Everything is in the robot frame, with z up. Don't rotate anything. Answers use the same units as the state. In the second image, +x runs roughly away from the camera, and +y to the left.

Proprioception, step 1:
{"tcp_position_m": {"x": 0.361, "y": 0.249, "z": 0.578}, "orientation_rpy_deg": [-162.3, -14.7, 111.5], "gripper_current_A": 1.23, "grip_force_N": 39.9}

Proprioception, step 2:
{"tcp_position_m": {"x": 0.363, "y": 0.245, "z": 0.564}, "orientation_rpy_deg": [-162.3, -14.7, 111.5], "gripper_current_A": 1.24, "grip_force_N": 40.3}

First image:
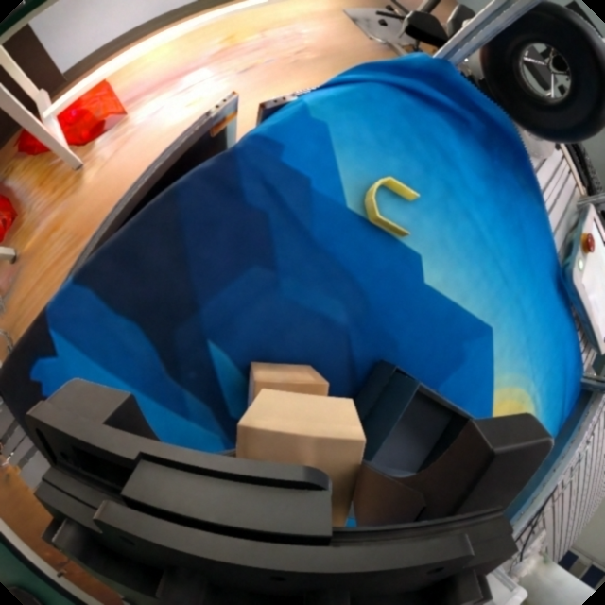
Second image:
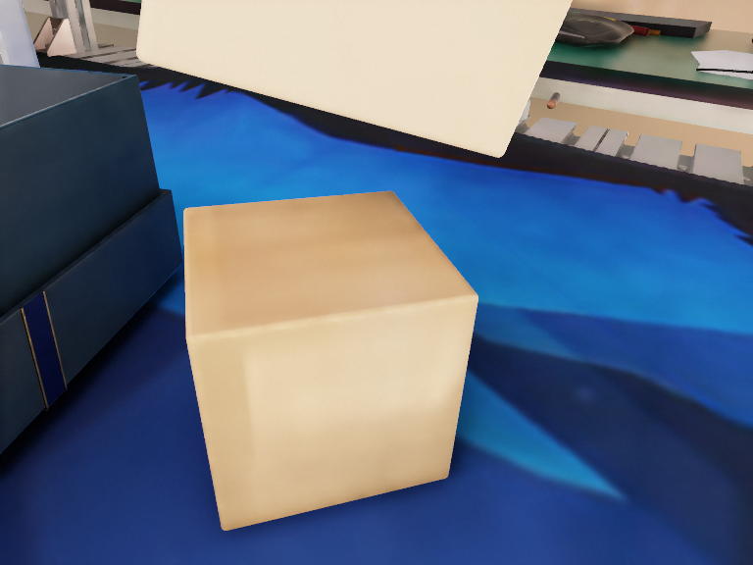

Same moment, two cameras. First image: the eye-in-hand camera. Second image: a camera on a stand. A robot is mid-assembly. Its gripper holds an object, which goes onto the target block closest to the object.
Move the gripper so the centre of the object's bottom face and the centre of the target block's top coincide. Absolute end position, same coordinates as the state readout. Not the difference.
{"x": 0.367, "y": 0.245, "z": 0.524}

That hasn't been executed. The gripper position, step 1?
{"x": 0.361, "y": 0.249, "z": 0.578}

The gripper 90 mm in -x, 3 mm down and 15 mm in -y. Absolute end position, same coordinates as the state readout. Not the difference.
{"x": 0.273, "y": 0.230, "z": 0.561}
